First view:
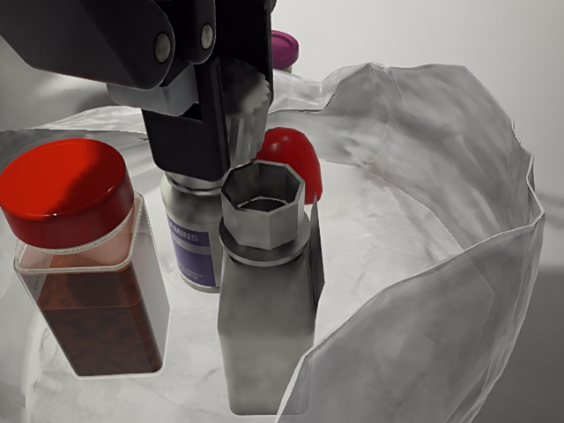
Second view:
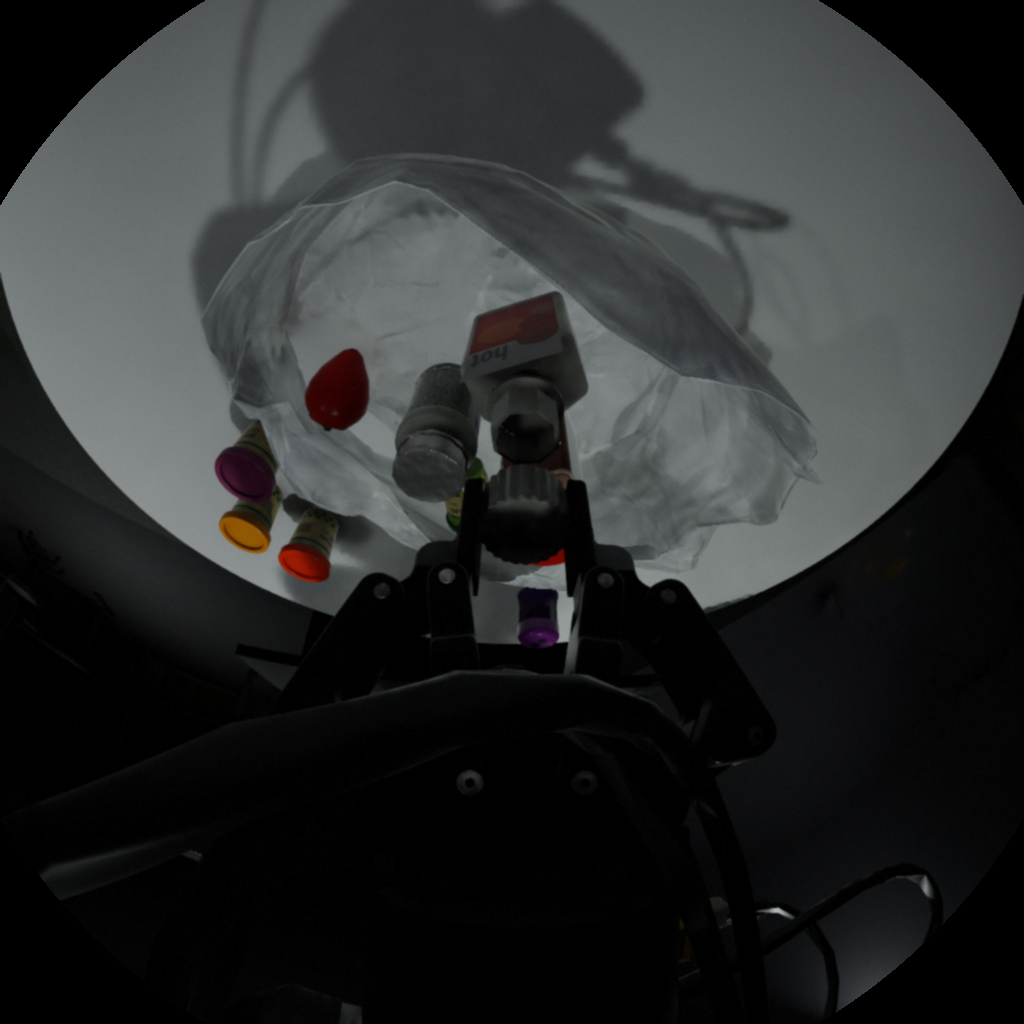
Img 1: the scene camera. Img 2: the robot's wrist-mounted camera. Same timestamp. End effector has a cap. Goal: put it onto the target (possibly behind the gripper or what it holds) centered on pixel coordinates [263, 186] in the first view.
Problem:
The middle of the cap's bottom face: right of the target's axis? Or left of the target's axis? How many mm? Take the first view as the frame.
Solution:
Left, 15 mm
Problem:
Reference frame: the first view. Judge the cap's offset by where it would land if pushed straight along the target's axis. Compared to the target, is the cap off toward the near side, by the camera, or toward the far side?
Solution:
Toward the far side, 7 mm.
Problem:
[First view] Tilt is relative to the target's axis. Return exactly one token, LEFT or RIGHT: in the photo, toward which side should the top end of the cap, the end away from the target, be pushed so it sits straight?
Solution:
LEFT
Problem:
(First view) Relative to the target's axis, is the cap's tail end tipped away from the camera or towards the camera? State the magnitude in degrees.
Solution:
Towards, 4°
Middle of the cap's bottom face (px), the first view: (210, 133)
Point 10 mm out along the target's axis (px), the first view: (262, 162)
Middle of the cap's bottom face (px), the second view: (524, 500)
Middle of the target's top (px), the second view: (525, 438)
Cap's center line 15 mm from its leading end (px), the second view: (524, 526)
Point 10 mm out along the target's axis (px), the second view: (525, 455)
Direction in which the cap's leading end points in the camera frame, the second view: [0.02, -0.62, 0.79]
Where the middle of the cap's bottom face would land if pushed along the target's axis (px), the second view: (524, 471)
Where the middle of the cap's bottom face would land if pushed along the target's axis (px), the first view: (215, 174)
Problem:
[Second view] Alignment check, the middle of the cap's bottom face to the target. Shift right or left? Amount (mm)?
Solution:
0 mm
